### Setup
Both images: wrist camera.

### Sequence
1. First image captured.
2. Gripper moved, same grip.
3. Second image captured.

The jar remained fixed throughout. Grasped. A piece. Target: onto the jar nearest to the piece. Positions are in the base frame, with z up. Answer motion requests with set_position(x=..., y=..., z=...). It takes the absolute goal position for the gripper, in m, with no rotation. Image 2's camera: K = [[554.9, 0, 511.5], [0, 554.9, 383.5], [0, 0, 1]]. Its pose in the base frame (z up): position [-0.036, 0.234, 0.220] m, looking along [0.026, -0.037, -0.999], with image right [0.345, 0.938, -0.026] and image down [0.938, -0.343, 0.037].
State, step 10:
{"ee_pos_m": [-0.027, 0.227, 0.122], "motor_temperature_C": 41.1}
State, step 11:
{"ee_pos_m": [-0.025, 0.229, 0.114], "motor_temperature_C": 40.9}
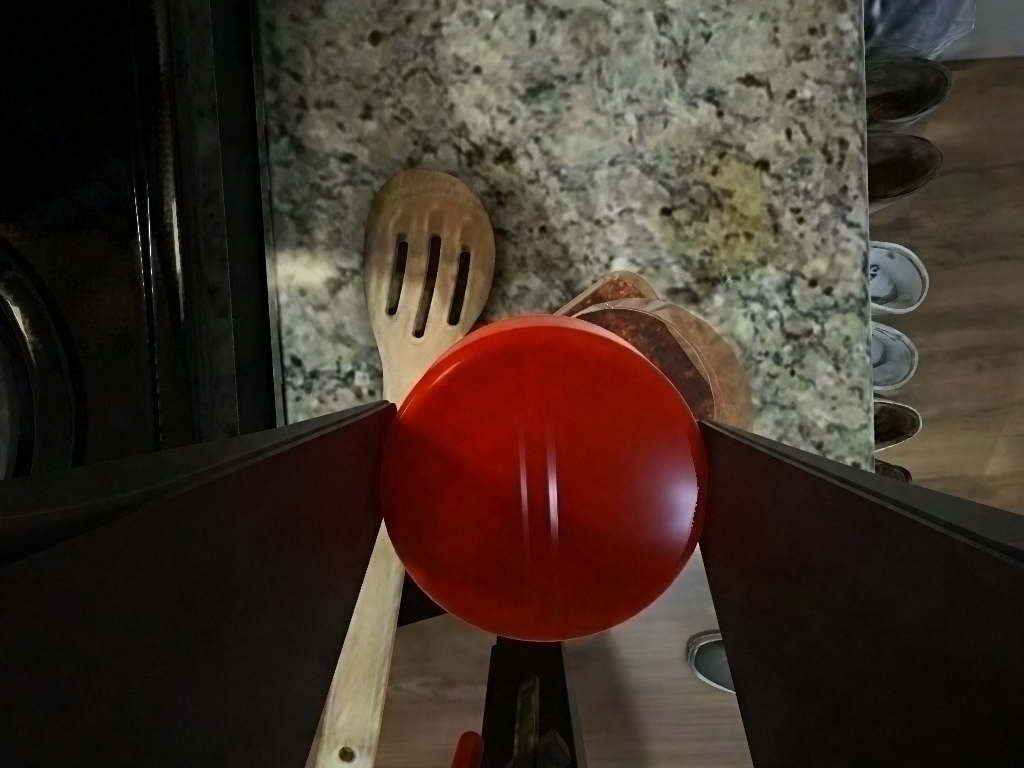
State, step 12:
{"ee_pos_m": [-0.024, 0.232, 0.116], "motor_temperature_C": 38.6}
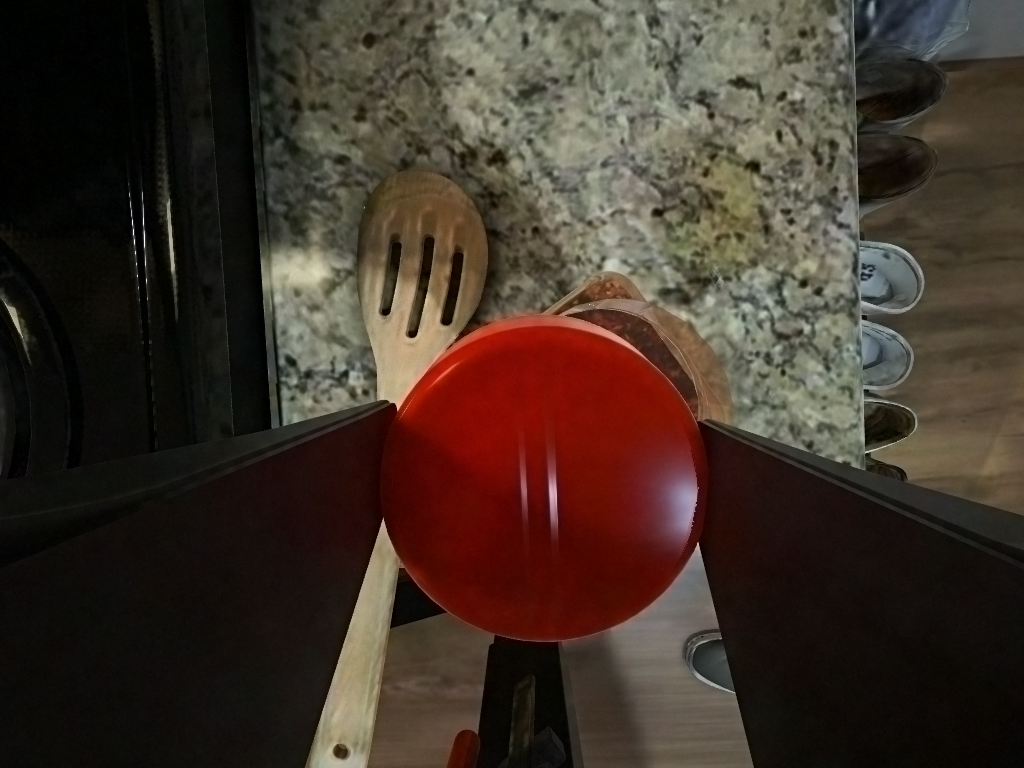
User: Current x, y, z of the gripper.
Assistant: [-0.024, 0.232, 0.116]
